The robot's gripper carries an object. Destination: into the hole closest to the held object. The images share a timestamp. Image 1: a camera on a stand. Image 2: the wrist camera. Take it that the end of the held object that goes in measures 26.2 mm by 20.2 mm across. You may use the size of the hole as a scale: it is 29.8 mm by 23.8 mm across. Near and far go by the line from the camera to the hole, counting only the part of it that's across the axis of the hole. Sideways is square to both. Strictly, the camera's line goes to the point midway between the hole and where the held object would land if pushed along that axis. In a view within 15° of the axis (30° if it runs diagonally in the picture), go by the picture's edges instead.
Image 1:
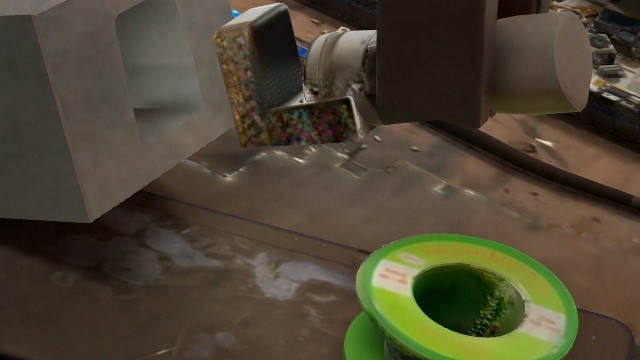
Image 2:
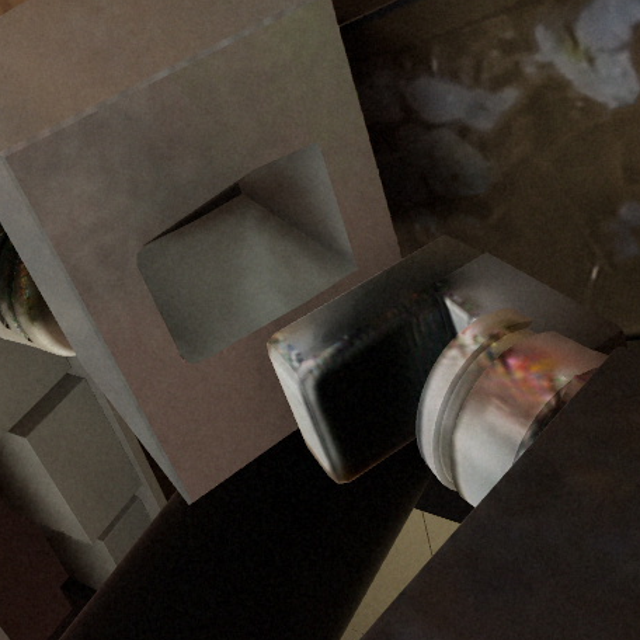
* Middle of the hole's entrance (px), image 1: [159, 65]
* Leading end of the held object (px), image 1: [242, 76]
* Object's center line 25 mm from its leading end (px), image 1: [343, 66]
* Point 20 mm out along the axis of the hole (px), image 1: [230, 64]
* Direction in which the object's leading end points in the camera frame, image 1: [-0.85, 0.05, 0.52]
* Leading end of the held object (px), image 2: [370, 341]
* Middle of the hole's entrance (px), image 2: [252, 256]
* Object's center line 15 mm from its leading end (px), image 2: [443, 395]
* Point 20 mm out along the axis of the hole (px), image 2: [332, 316]
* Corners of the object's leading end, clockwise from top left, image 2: [257, 334], [437, 231], [468, 347], [304, 451]
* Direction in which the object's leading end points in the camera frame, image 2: [-0.50, -0.30, 0.81]
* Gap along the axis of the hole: 25 mm
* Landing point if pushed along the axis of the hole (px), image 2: [269, 266]
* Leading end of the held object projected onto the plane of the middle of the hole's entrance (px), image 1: [153, 77]
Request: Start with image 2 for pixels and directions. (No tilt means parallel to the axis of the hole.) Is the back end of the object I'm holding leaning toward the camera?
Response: Yes.
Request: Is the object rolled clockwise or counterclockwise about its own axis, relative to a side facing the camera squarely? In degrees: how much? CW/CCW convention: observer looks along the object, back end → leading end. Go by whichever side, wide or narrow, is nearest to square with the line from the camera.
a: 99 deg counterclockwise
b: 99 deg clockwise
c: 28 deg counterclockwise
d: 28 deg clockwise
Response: d
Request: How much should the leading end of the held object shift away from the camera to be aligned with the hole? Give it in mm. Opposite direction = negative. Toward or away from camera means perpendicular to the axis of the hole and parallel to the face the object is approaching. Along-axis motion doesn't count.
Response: -3
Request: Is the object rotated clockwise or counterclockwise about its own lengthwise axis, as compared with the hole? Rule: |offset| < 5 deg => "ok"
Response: ok
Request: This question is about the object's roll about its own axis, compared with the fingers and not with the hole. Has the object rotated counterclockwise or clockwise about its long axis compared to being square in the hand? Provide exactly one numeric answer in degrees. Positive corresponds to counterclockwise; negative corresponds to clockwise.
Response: -1
